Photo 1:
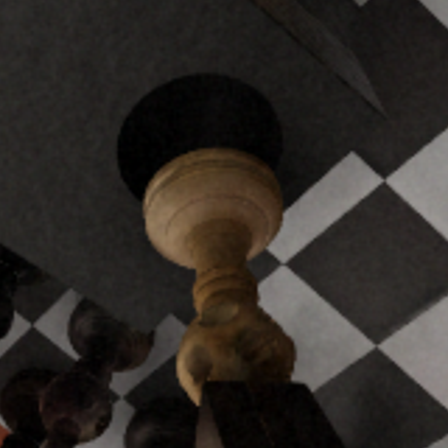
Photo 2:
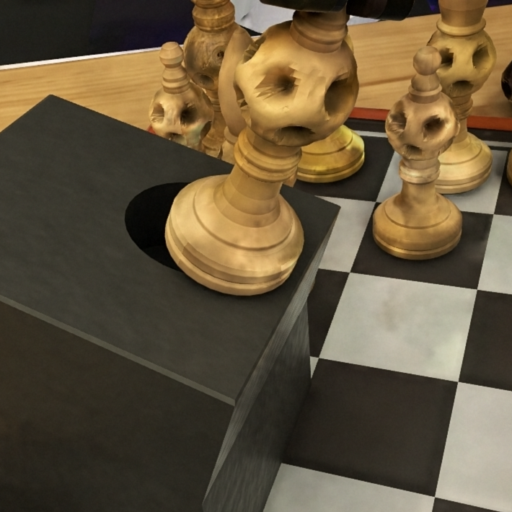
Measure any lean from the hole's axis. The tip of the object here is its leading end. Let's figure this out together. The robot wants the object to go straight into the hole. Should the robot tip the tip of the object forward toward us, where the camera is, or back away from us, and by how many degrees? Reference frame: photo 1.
Back away from us, 8.7 degrees.
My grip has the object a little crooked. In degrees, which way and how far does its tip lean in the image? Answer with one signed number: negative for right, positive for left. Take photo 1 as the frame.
-2.6°
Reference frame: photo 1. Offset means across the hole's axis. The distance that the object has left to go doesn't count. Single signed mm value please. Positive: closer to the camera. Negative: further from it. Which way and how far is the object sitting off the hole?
-10.2
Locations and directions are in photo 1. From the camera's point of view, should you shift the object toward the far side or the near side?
The near side
